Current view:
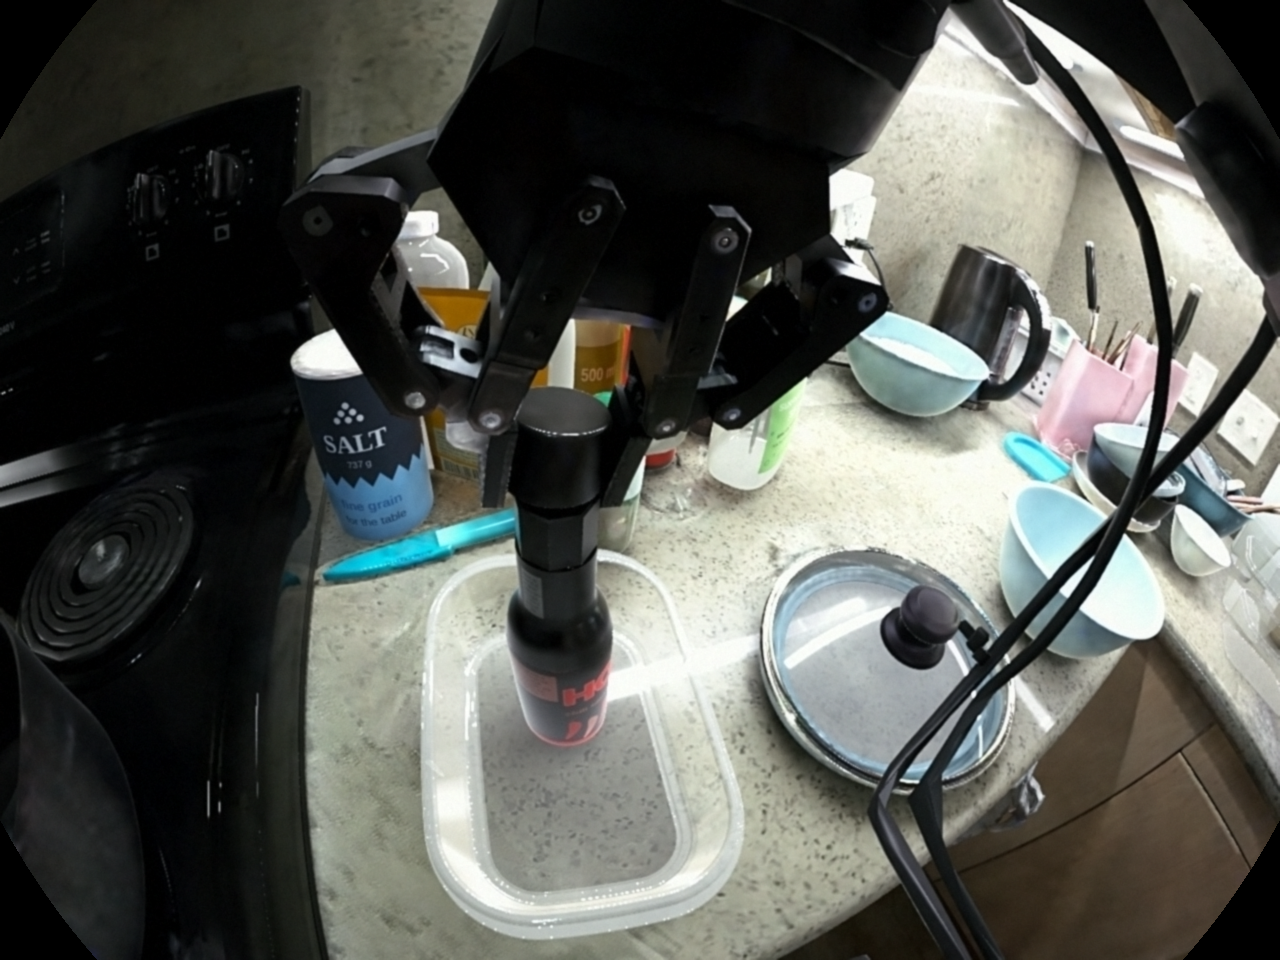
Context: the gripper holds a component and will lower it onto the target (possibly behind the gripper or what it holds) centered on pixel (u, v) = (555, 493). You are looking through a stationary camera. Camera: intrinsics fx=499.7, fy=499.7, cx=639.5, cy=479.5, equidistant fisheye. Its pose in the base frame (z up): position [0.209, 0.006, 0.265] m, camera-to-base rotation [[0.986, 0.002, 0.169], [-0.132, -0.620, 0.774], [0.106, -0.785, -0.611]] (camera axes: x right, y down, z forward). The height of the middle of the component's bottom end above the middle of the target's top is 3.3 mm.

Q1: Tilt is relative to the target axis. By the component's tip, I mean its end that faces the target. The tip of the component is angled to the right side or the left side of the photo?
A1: It is angled to the left side.

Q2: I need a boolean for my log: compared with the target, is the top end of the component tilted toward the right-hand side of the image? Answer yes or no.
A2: yes

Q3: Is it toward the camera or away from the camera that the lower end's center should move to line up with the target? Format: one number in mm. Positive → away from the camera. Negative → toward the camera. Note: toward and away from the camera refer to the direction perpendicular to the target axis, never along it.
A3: -4.6

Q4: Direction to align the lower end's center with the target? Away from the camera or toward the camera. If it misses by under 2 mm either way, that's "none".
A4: toward

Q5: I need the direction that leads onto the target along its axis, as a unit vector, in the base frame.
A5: [0.00, 0.00, -1.00]

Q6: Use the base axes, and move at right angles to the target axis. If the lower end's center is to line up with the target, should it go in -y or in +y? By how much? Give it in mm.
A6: -y, 4.6 mm

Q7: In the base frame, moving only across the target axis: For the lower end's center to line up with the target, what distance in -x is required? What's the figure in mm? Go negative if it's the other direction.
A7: -1.6

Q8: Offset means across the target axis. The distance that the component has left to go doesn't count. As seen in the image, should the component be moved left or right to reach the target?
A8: Right

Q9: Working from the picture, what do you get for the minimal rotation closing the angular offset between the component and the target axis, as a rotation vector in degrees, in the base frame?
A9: [2, -7, 0]

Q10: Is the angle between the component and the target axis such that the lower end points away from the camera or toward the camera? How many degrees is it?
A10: toward, 2 degrees

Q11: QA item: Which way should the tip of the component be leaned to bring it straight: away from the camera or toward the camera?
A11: The tip should be leaned 2° away from the camera.

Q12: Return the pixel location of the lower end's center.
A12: (550, 476)

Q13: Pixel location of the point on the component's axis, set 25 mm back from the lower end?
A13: (560, 409)

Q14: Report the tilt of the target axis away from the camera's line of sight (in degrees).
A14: 50 degrees

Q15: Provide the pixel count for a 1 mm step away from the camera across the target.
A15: 2.0

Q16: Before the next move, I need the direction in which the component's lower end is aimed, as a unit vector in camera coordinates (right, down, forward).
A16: [-0.22, 0.80, 0.55]

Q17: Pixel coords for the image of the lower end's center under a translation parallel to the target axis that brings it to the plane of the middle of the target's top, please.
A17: (550, 484)

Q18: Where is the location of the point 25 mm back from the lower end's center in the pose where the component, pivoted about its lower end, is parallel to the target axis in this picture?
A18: (551, 410)
